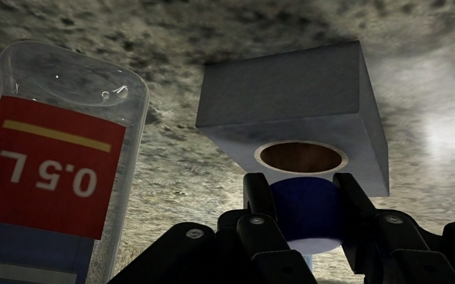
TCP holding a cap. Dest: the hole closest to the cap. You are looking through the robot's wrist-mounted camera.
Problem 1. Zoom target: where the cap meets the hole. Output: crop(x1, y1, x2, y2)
crop(190, 94, 380, 284)
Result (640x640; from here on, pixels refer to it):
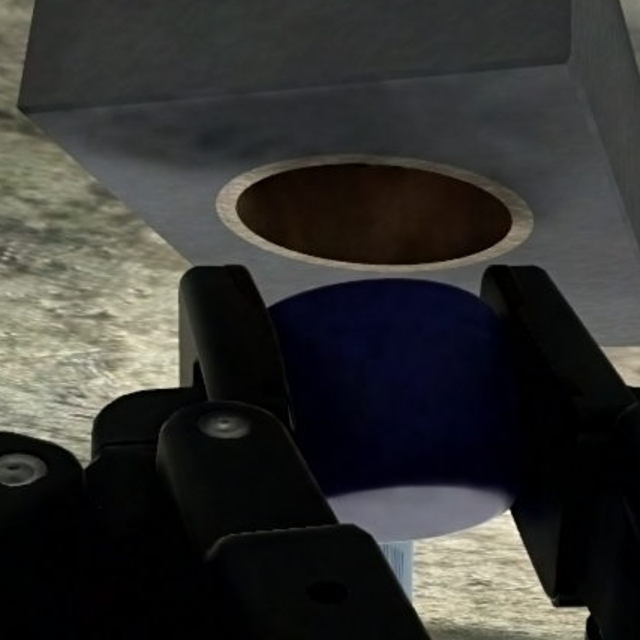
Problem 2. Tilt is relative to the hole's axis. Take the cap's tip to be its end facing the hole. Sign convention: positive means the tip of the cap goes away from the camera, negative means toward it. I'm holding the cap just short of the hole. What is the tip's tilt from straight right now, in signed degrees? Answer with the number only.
4
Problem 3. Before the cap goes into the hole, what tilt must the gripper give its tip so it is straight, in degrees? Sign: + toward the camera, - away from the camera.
+4°
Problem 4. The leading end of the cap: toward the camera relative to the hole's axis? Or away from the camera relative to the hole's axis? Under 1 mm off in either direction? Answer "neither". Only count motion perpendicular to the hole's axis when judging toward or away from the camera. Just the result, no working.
neither
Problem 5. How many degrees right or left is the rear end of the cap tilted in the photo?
9° right.
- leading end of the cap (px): (365, 323)
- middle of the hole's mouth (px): (371, 218)
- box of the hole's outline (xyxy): [235, 163, 511, 265]
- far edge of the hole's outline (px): (368, 264)
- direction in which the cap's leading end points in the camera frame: [-0.02, -0.88, 0.47]
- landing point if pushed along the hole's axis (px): (371, 219)
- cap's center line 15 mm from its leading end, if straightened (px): (358, 450)
